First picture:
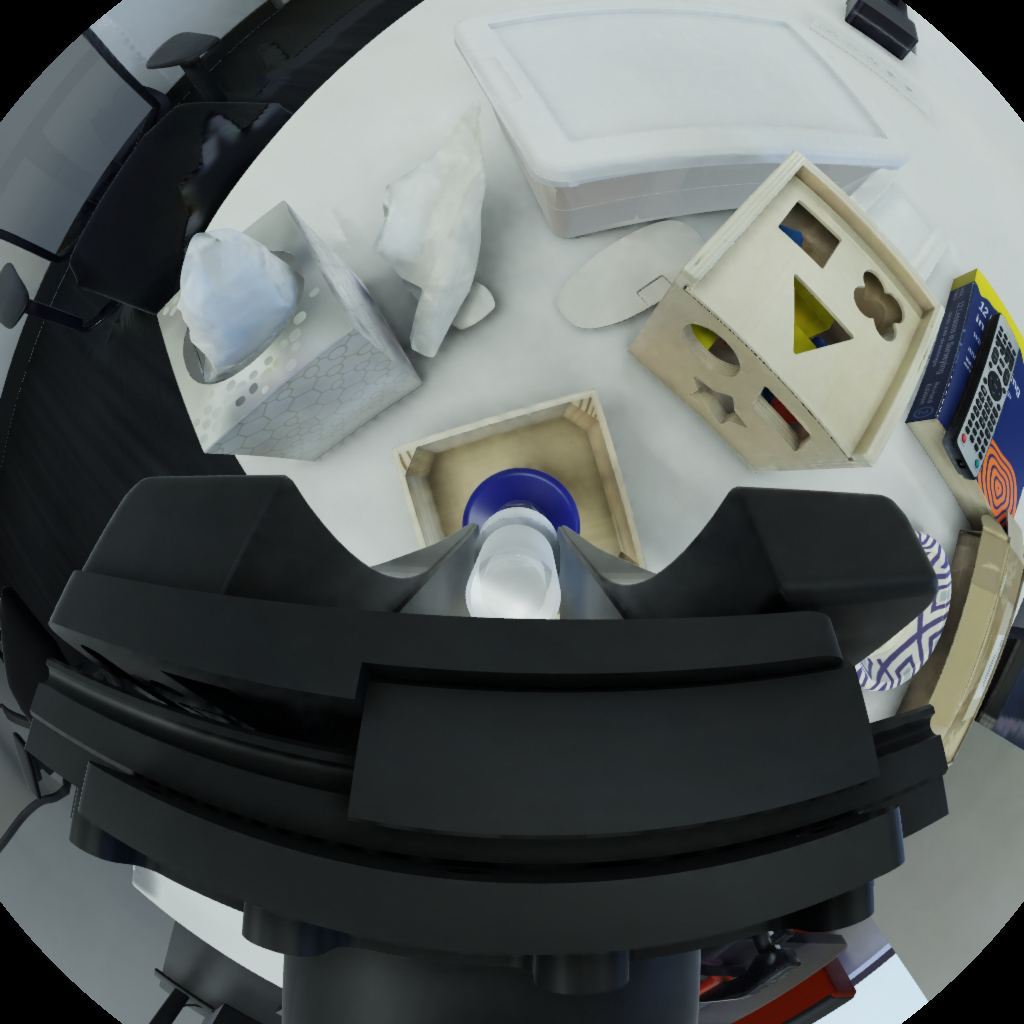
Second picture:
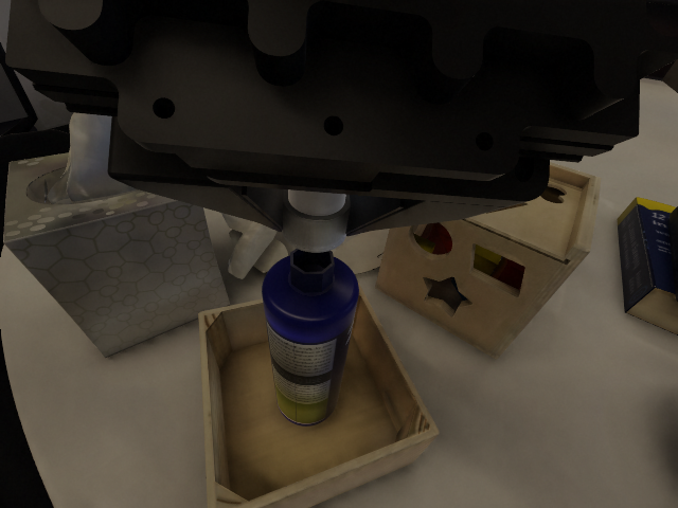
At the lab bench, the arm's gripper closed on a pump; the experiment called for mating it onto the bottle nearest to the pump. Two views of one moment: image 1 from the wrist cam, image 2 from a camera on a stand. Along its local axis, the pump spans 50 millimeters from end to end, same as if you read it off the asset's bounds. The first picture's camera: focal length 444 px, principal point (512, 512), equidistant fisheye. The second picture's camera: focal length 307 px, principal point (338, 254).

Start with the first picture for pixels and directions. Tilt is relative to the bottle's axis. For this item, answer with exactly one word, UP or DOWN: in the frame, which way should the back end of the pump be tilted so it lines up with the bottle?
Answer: UP
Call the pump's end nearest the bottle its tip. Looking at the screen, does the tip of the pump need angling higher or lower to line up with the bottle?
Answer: Lower
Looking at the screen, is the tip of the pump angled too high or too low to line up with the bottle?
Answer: Too high
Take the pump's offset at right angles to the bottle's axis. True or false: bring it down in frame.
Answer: False
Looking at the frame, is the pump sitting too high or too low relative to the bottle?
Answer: Too low
